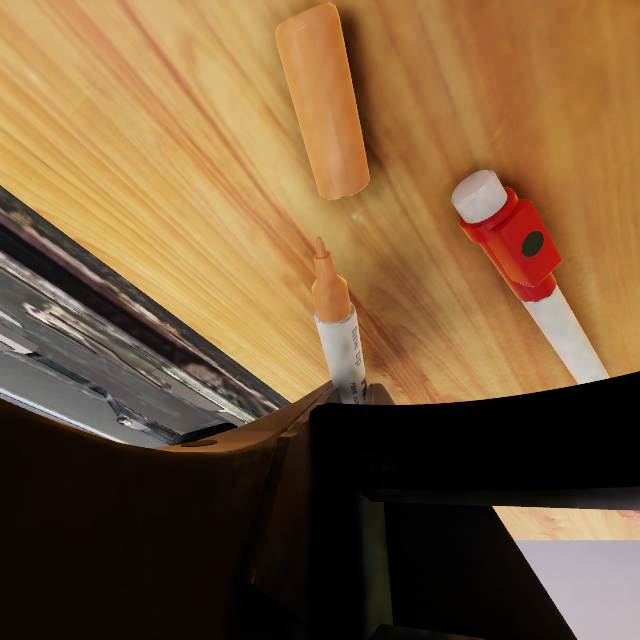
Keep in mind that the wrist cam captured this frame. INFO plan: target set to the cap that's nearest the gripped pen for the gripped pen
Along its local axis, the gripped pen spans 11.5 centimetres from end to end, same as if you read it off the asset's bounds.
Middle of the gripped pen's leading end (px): (318, 237)
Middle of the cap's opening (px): (344, 188)
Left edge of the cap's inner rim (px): (323, 195)
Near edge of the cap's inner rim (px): (348, 195)
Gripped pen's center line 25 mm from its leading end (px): (334, 313)
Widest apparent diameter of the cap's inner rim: 44 px
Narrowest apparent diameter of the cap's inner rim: 15 px
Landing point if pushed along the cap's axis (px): (310, 211)
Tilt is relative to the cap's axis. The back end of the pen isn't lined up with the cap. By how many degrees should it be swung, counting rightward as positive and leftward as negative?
+6°
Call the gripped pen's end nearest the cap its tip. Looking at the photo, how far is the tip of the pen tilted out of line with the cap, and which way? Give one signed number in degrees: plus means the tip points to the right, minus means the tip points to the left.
6°
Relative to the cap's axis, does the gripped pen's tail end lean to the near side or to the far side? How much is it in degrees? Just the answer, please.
Near side, 1°
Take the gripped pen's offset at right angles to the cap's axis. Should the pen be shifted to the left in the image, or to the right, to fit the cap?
It should be shifted to the right.
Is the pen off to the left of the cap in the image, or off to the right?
It's off to the left.
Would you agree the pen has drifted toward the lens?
Yes
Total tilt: 6°
